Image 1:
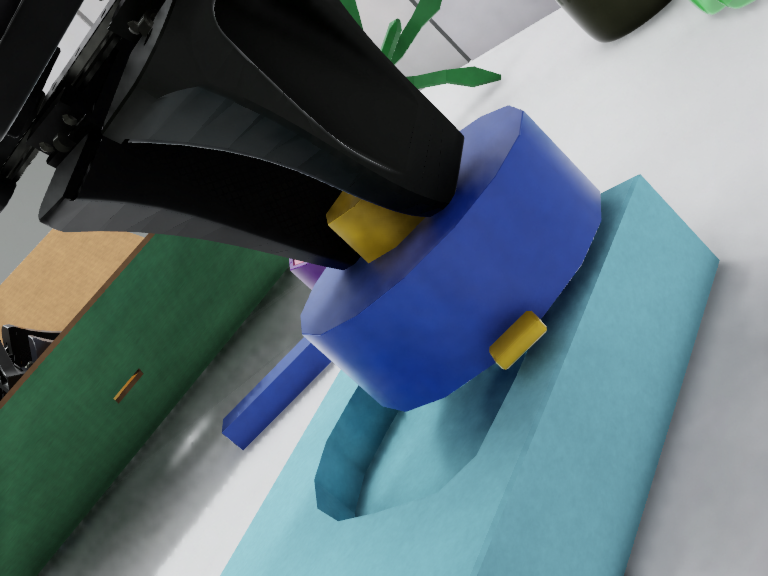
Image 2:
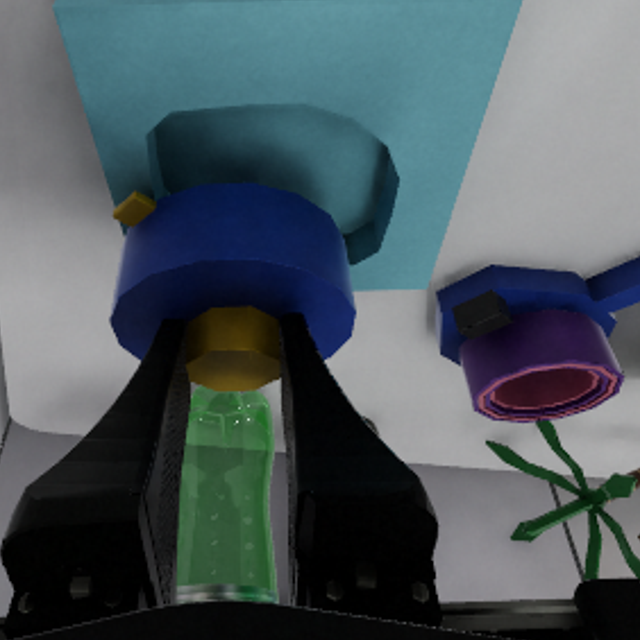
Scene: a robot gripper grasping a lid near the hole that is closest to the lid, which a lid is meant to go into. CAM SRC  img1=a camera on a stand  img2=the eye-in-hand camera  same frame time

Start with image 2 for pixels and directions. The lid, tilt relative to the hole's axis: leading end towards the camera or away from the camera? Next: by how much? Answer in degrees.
towards, 1 deg
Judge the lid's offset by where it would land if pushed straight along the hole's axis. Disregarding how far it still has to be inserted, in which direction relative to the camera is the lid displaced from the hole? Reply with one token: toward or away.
away
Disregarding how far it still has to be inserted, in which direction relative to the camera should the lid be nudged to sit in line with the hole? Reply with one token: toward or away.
toward
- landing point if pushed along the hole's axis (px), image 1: [493, 303]
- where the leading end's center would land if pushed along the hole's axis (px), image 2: [234, 248]
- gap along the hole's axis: 3.5 mm
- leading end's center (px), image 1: [484, 293]
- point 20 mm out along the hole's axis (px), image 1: [361, 335]
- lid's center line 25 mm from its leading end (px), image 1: [410, 222]
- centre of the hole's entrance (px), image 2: [275, 199]
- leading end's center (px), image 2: [234, 256]
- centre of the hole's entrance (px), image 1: [421, 389]
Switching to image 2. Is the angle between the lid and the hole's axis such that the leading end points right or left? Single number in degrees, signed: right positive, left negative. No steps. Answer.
-1
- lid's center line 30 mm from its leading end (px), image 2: [234, 341]
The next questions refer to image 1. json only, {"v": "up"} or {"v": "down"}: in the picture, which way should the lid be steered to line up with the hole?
{"v": "down"}
